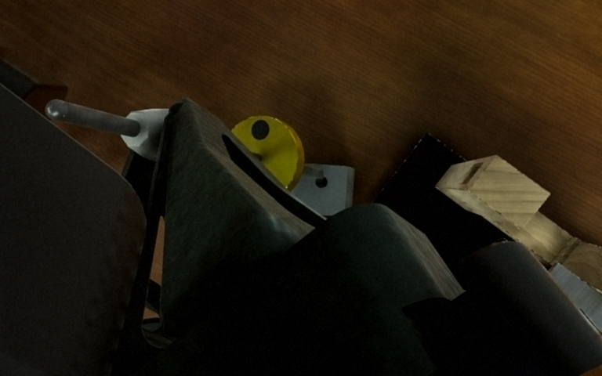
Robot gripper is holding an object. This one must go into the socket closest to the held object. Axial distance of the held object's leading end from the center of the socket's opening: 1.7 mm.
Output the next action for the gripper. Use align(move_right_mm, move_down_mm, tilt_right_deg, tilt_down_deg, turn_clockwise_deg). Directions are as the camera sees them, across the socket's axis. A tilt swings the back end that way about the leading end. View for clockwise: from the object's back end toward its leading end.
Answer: align(-0.5, 3.5, 13, 4, 0)
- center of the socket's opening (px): (321, 182)
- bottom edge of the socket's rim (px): (321, 188)
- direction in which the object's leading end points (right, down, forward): [0.38, 0.06, 0.92]
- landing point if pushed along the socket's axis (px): (322, 174)
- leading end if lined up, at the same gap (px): (320, 182)
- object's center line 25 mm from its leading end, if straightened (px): (314, 173)
